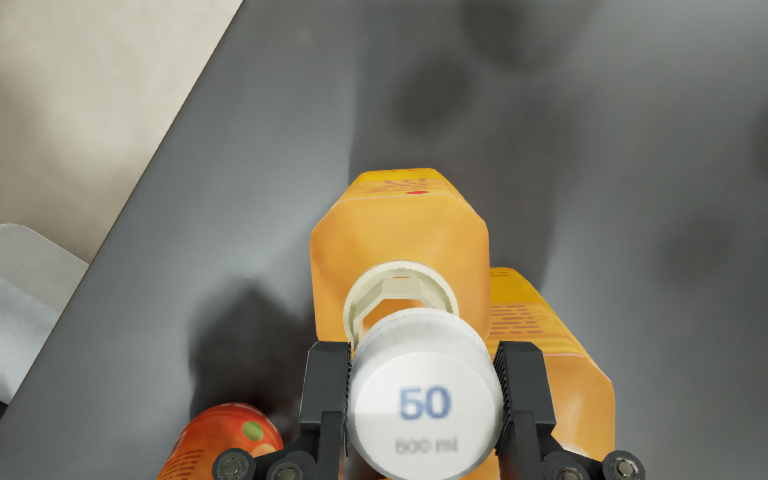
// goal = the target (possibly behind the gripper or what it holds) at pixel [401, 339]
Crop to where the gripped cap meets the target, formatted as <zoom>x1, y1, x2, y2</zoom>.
<zoom>300, 220, 540, 460</zoom>
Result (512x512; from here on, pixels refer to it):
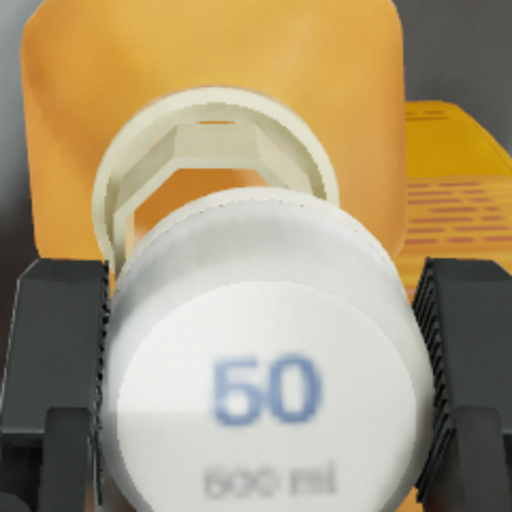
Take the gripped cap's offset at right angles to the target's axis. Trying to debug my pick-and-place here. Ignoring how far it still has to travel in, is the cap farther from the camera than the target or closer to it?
Farther
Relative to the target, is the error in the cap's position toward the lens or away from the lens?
Away from the lens
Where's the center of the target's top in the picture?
(215, 255)
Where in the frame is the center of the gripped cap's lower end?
(258, 330)
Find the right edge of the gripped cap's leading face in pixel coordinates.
(409, 325)
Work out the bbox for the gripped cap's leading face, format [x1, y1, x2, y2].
[108, 186, 408, 468]
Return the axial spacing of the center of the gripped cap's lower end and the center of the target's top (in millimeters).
19.2
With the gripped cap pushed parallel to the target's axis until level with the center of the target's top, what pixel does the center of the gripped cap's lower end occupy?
(253, 268)
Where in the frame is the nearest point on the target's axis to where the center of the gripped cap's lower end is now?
(215, 316)
